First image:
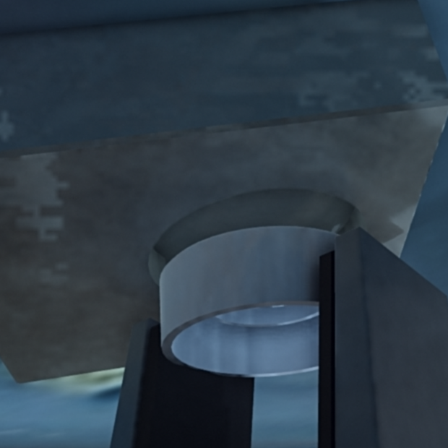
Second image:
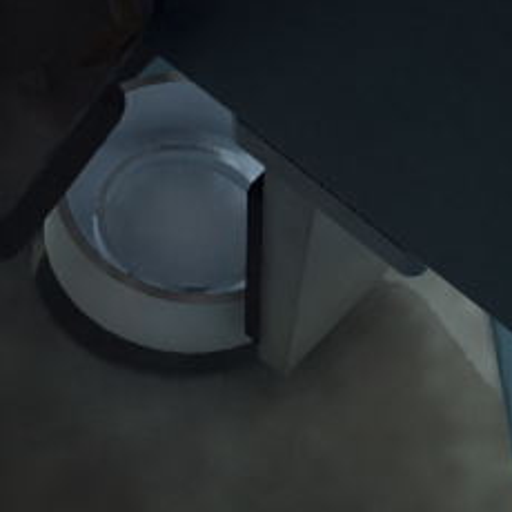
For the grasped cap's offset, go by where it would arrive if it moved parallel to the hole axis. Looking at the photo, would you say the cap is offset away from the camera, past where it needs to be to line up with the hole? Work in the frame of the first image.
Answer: Yes
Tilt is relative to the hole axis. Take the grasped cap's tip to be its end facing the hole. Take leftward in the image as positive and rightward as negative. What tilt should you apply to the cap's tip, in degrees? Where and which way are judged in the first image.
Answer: 6°
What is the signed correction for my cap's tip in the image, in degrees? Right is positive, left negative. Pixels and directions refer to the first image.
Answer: -6°
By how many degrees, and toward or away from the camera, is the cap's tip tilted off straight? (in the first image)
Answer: 4 degrees, toward the camera.
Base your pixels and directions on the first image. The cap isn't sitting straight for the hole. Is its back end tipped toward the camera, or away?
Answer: Away
